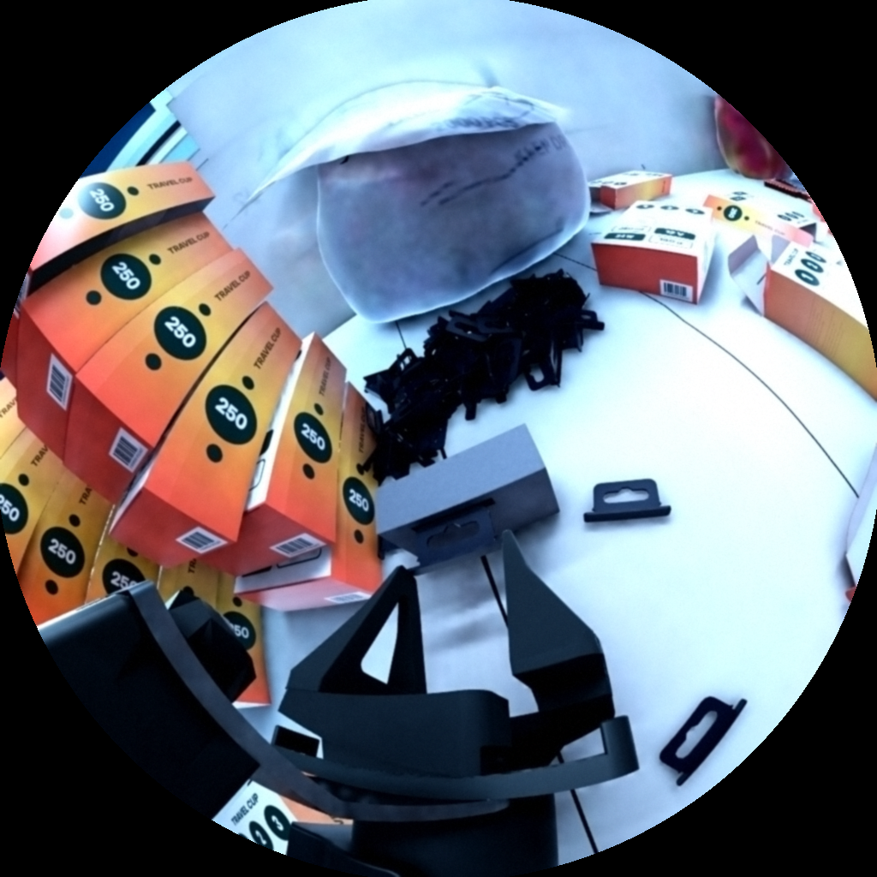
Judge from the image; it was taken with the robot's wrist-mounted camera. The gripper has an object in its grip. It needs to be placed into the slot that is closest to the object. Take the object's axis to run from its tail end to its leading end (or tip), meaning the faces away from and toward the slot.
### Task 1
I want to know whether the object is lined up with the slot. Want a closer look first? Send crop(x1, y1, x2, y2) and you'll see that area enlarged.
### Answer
crop(310, 450, 490, 630)
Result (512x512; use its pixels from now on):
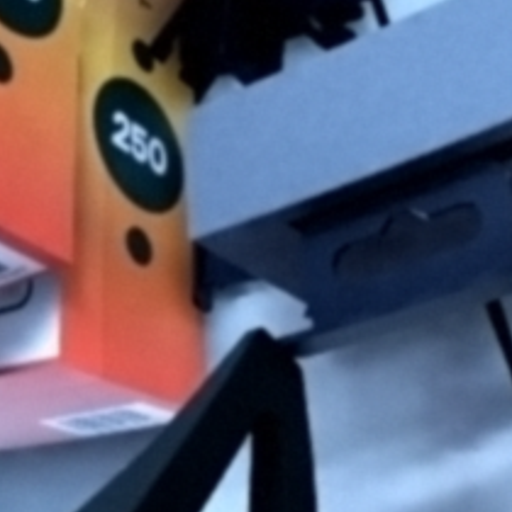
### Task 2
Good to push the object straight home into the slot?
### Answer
Yes. It's lined up and straight, so slide it straight in.
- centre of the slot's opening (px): [405, 190]
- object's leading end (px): [397, 191]
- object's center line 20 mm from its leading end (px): [416, 292]
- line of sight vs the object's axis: 61°
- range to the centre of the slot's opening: 16.0 cm
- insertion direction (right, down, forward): [-0.15, -0.71, 0.69]
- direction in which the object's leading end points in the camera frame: [-0.14, -0.71, 0.69]
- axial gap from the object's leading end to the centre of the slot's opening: 0.1 cm
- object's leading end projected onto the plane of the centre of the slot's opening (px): [396, 186]
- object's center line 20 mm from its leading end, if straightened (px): [417, 292]
